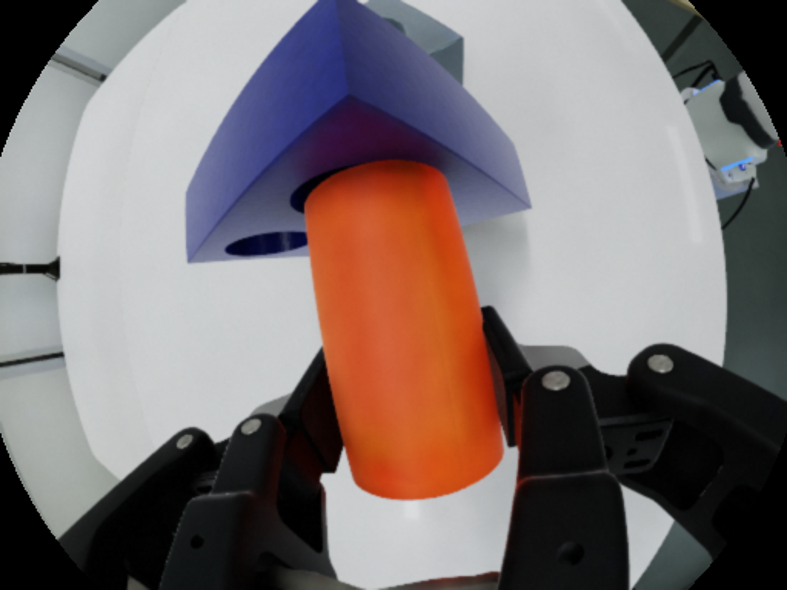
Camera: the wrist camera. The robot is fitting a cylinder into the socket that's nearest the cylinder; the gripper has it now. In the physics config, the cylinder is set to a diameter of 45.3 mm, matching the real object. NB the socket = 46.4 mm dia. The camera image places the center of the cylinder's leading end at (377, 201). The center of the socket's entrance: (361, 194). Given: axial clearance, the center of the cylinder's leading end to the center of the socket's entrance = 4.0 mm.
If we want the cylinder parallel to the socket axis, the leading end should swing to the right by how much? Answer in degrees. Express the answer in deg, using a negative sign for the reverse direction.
1.2
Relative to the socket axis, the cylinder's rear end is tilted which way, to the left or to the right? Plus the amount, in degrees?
right, 1.2°
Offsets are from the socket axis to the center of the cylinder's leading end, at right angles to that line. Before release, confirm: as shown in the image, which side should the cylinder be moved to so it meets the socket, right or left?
Left
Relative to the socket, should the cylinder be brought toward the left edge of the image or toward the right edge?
It should be brought toward the left edge.
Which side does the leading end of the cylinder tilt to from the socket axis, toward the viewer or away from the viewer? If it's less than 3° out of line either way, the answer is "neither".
away
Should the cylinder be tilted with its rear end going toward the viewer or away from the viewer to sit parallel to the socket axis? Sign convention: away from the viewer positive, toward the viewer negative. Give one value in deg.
8.9
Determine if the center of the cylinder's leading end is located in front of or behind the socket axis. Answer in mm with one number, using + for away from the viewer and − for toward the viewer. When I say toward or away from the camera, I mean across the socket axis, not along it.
-2.4
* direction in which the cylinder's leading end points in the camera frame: [-0.19, -0.97, 0.14]
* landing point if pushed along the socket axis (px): (375, 189)
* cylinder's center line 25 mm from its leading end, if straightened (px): (390, 279)
